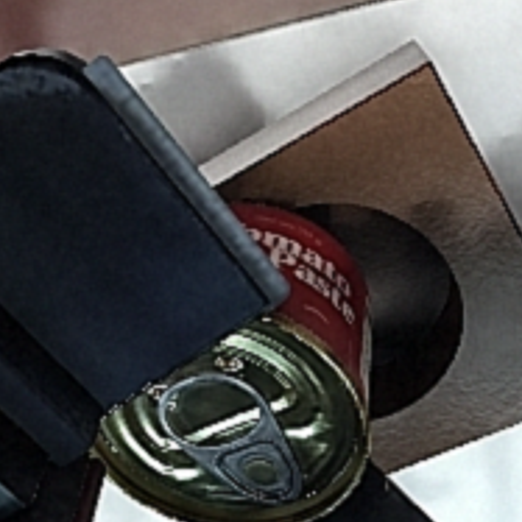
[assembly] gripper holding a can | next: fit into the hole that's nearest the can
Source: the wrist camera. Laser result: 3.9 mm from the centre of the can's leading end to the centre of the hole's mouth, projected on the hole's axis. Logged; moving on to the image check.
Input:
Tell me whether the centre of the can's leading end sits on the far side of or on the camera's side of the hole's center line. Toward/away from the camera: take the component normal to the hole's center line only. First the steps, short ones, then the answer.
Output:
Leading end at (253, 305), hole at (335, 320)
Gap along the axis ≈ 3.9 mm
Pushed straight in, it lands at (256, 297)
Its miss has a component of 7.8 px towards the camera
Scale that way ≈ 3.88 px/mm
Offset = 7.8 / 3.88 = 2.0 mm
=> Camera's side
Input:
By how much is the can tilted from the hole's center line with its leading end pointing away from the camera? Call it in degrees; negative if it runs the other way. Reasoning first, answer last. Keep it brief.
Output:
If it were straight, the can would be seen about 28° from end-on
It's seen about 37° from end-on
Its tail end leans 37 - 28 = 9° away from the camera, so its leading end points towards the camera
=> -9
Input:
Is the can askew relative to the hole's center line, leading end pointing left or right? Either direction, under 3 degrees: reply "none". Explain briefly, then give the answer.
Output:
Leading end at (253, 305)
30 mm back along its center line: (224, 397)
If it were straight, that would be at (229, 380)
The difference has a component of 3.3 px left
At about 5.42 px/mm, that's 3.3 / 5.42 = 0.6 mm
Its tail end leans asin(0.6 / 30) = 1° that way, so its leading end points right
=> none
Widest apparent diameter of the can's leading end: 233 px
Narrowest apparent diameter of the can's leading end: 188 px
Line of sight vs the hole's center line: 28 degrees
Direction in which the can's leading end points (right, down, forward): [0.17, -0.48, 0.86]
